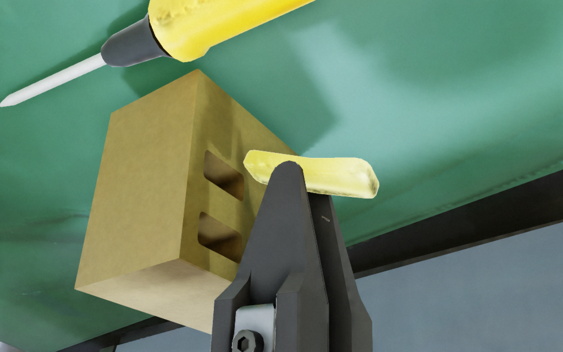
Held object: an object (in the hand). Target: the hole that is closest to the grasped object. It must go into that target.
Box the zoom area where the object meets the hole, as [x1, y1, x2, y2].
[100, 0, 410, 310]
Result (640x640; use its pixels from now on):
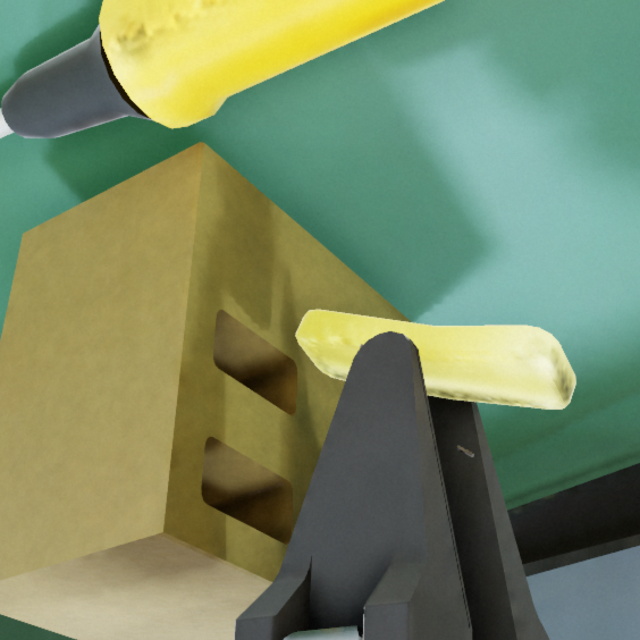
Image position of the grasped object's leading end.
(311, 343)
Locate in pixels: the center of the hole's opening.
(257, 363)
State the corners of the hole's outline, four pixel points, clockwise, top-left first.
(217, 305), (298, 363), (295, 419), (212, 364)
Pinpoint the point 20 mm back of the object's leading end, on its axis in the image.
(447, 360)
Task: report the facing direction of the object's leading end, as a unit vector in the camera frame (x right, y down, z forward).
[-0.83, -0.11, 0.54]
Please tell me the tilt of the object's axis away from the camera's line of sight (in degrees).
54
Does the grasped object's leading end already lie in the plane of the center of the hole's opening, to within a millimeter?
no
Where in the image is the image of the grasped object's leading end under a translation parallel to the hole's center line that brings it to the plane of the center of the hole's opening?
(248, 367)
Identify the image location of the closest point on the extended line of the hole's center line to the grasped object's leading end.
(320, 340)
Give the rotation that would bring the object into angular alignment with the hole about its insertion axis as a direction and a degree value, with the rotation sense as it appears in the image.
anticlockwise 6 deg
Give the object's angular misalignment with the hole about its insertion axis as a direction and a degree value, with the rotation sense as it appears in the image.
clockwise 6 deg
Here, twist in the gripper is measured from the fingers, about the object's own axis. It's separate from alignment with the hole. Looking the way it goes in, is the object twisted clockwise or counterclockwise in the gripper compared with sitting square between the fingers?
It's twisted clockwise in the gripper.
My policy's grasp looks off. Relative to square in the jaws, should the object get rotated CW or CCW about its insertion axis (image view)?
CCW
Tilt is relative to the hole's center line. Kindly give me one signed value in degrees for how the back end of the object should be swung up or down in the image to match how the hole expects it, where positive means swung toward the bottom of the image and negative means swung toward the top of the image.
-22°
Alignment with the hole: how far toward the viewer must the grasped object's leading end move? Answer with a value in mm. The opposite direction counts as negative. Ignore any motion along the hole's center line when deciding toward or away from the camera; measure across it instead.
-2.4
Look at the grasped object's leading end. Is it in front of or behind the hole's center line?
in front
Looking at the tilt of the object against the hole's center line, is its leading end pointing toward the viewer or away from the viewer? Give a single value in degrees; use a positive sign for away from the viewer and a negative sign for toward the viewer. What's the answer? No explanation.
+9
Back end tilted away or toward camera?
toward
